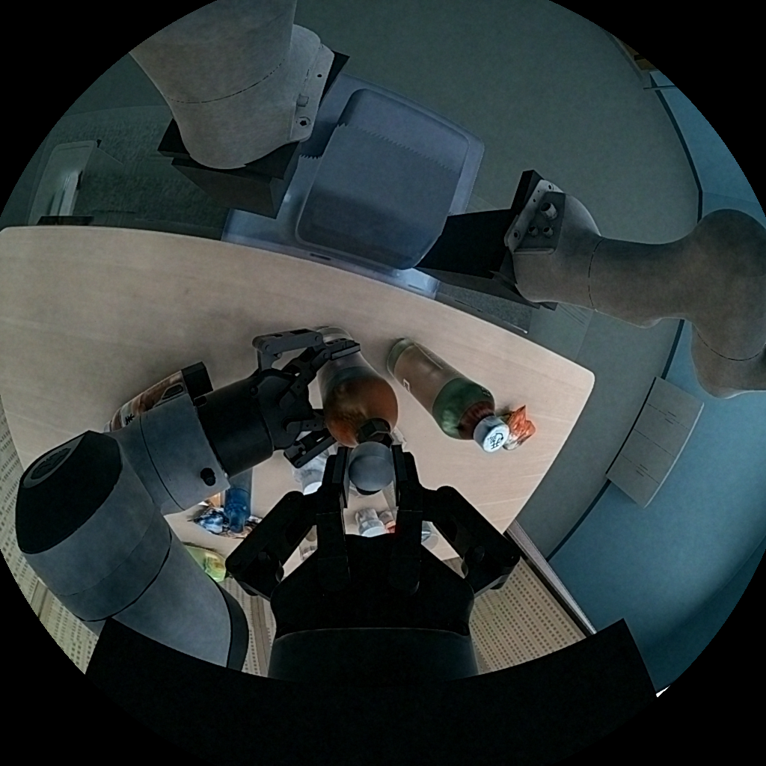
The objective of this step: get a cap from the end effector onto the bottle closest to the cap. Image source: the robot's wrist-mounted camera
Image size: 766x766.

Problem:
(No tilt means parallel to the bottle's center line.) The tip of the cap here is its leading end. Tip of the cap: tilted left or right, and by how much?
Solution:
Right by 15°
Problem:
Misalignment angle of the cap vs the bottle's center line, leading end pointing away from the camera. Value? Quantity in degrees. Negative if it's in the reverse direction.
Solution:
9
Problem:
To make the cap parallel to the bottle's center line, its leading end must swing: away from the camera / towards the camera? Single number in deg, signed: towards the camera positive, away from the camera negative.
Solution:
9
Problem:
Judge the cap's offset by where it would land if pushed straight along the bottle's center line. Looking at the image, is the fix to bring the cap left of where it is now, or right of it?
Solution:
The fix is to bring it right.
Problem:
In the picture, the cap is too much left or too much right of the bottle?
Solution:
Too much left
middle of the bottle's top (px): (378, 444)
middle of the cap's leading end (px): (371, 458)
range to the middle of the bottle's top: 20.7 cm
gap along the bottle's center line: 11.7 mm
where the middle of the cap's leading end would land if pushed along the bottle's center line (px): (366, 448)
